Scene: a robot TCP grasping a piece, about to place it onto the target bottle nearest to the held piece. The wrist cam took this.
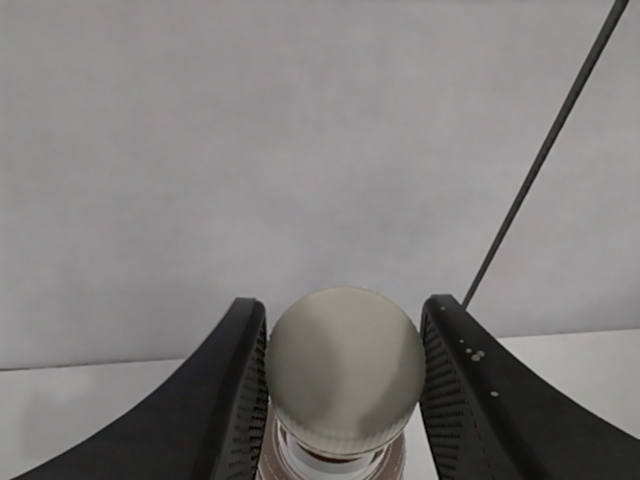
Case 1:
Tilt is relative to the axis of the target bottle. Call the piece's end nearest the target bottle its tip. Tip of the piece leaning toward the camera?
No

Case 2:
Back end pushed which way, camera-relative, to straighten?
Away from the camera.

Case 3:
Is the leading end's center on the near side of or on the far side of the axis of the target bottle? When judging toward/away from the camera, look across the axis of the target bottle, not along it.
far side

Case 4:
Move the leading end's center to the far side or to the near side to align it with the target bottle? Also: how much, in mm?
near side, 5.7 mm

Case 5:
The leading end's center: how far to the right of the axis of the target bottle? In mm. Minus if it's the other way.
0.2
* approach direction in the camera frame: [-0.03, 0.55, 0.84]
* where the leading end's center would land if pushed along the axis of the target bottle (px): (342, 386)
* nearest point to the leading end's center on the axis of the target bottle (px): (337, 407)
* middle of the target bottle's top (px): (336, 411)

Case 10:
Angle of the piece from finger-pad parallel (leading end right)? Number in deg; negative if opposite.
0
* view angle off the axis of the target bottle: 17°
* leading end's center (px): (343, 381)
